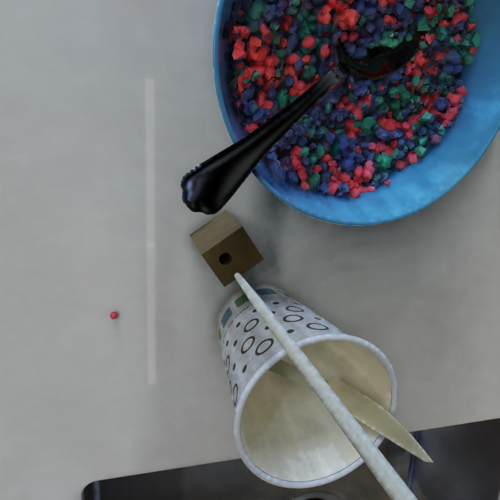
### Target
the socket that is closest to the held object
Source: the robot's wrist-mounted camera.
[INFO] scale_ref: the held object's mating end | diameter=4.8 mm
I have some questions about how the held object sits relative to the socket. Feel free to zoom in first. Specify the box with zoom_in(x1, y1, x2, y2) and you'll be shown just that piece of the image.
zoom_in(180, 220, 280, 320)
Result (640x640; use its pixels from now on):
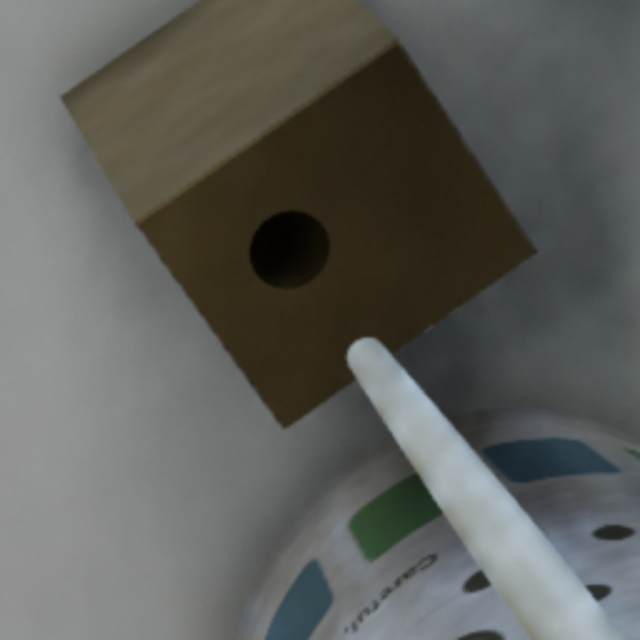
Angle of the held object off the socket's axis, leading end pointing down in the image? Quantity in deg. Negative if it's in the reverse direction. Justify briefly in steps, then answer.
Leading end at x=364, y=354
50 mm back along its center line: x=546, y=598
If it were straight, that would be at x=541, y=599
The difference has a component of 0.5 px up in the image
At about 13.16 px/mm, that's 0.5 / 13.16 = 0.0 mm
Its rear end leans asin(0.0 / 50) = 0° that way
Answer: 0
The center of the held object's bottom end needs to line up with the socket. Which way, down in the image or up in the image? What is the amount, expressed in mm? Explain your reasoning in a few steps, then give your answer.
Leading end at x=364, y=354, socket at x=289, y=250
Gap along the axis ≈ 24.5 mm
Pushed straight in, it lands at x=298, y=262
Its miss has a component of 13.4 px down in the image
Scale that way ≈ 10.44 px/mm
Offset = 13.4 / 10.44 = 1.3 mm
Answer: Up, 1.3 mm
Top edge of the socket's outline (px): x=289, y=210
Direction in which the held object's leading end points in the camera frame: [-0.28, -0.29, 0.92]
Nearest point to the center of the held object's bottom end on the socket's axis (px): x=355, y=341
